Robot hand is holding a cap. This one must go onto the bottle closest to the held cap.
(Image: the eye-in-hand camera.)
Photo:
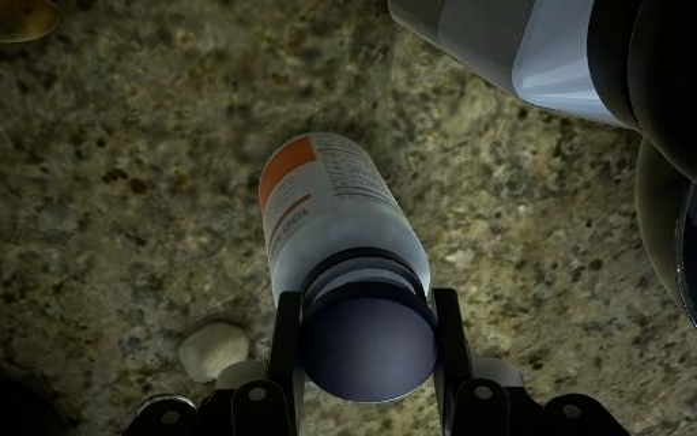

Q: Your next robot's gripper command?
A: Swing the cap's tail end 12 degrees right, pivoting on its leading end. Then guide it straight on.
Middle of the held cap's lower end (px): (368, 337)
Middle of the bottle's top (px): (367, 326)
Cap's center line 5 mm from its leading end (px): (368, 349)
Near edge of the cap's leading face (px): (349, 282)
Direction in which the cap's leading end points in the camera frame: [0.01, -0.50, 0.86]
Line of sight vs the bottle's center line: 37 degrees
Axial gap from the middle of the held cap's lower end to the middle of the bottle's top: 4.5 mm
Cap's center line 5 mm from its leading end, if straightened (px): (372, 348)
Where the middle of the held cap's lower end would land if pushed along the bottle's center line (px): (365, 327)
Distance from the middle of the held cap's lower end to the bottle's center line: 0.6 mm
